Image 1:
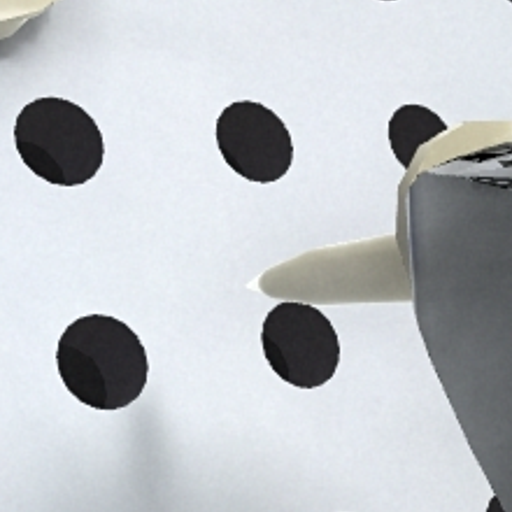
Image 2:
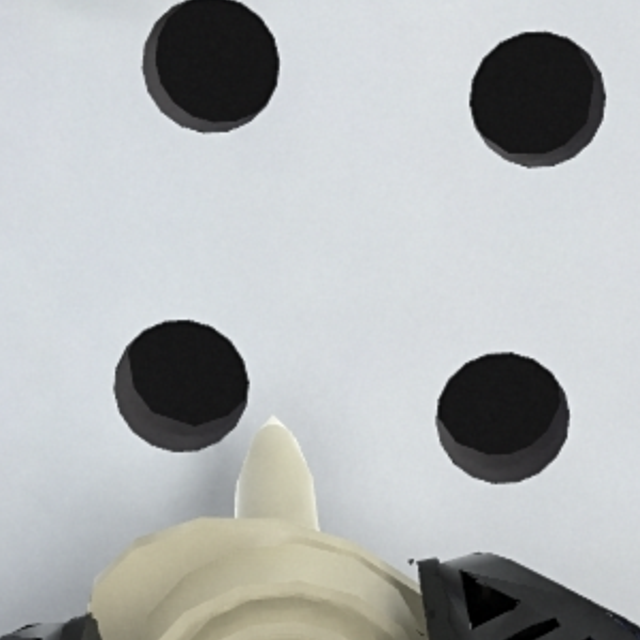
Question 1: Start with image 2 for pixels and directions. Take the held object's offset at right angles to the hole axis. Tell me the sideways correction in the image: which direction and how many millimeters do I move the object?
Left, 8 mm

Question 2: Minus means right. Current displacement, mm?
-8 mm

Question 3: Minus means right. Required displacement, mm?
8 mm

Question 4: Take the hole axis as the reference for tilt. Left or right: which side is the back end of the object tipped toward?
Right

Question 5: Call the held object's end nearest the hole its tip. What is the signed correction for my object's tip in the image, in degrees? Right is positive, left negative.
3°

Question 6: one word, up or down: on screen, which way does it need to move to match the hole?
down

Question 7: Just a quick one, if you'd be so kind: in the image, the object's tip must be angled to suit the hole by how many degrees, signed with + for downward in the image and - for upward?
+15°

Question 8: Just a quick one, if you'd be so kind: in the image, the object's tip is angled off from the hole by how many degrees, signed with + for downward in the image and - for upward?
-15°
